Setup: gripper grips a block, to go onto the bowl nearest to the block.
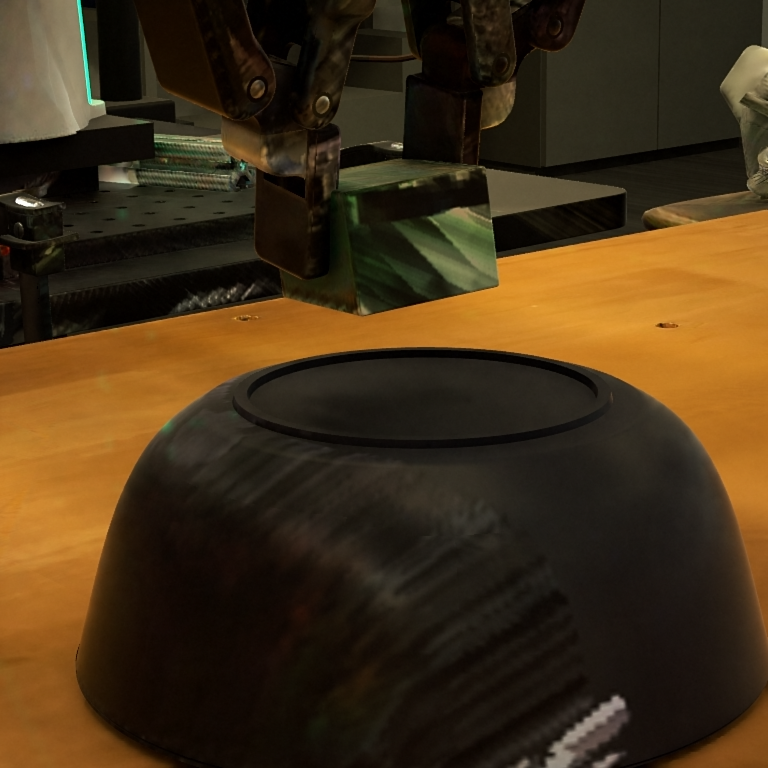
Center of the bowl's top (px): [419, 397]
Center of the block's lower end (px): [389, 293]
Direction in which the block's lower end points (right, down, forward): [0.12, 0.97, 0.22]
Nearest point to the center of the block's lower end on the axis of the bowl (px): [418, 294]
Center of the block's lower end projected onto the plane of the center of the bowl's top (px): [391, 396]
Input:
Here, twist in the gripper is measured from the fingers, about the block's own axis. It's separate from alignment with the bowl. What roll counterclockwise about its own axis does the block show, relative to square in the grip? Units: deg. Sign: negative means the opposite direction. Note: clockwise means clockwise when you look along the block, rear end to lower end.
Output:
-11
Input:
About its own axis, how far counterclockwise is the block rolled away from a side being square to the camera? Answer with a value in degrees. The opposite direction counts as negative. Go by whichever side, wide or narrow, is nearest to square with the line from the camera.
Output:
27
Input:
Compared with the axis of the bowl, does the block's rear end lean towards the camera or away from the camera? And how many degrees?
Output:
Away, 2 degrees
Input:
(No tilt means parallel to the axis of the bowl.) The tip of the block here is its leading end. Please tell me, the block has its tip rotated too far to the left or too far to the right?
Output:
Too far to the right.
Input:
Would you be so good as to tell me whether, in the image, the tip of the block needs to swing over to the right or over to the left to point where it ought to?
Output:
It needs to swing 6° over to the left.
